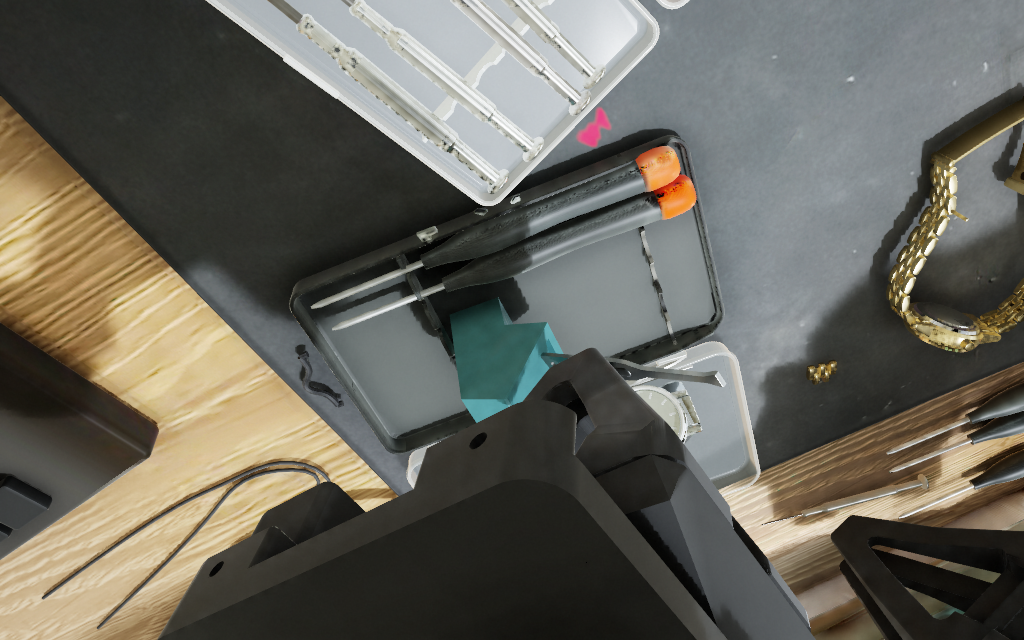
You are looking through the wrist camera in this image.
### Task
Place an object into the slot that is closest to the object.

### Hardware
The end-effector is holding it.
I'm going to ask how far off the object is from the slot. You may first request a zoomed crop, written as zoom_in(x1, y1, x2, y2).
zoom_in(480, 320, 580, 420)
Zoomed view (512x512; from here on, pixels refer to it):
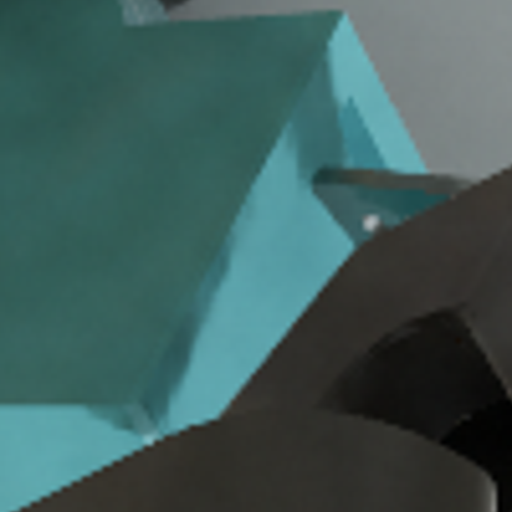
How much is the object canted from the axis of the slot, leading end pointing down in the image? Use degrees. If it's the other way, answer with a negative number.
-4
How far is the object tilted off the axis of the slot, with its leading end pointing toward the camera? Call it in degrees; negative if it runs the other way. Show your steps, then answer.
If it were straight, the object would be seen about 59° from end-on
It's seen about 34° from end-on
Its tail end leans 59 - 34 = 25° toward the camera, so its leading end points away from the camera
=> -25
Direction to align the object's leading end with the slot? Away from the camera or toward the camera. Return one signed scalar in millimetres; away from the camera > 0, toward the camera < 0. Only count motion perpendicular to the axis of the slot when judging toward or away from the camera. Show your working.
Leading end at (341, 217), slot at (369, 166)
Gap along the axis ≈ 1.4 mm
Pushed straight in, it lands at (320, 217)
Its miss has a component of 50.9 px toward the camera
Scale that way ≈ 9.33 px/mm
Offset = 50.9 / 9.33 = 5.5 mm
=> +5.5
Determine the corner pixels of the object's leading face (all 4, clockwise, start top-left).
(312, 165), (383, 252), (370, 268), (299, 180)
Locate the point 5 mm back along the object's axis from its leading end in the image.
(394, 222)
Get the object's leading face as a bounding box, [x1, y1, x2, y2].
[299, 165, 383, 268]
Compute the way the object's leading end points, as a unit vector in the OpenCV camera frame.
[-0.52, -0.01, 0.85]
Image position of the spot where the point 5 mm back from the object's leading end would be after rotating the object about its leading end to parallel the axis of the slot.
(420, 214)
